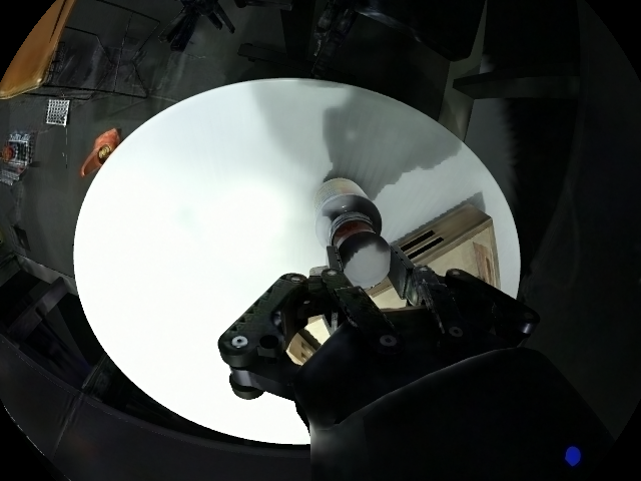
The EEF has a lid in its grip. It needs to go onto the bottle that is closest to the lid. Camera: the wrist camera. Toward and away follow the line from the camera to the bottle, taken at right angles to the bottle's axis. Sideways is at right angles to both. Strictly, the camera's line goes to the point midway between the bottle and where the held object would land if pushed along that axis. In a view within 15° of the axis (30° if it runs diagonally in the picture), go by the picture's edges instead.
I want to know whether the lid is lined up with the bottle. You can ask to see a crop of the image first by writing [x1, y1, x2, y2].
[280, 210, 400, 330]
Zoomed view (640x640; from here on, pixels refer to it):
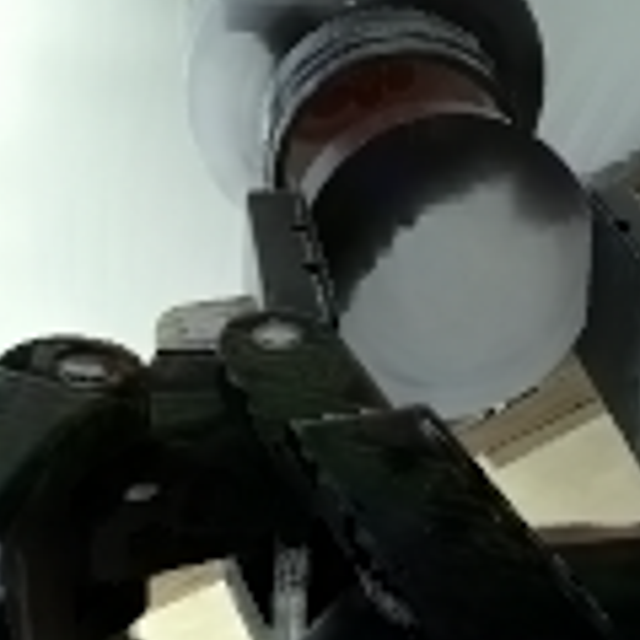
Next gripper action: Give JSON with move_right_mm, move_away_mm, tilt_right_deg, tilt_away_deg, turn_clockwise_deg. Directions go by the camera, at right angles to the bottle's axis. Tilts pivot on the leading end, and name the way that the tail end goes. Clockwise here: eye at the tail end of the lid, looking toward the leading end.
{"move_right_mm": 0.2, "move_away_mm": -7.8, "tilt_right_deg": -7, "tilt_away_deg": 16, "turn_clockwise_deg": 0}
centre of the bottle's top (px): (400, 169)
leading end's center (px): (432, 250)
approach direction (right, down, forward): [-0.06, -0.44, 0.90]
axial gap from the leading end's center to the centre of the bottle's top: 0.96 cm
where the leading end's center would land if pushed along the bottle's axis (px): (418, 215)
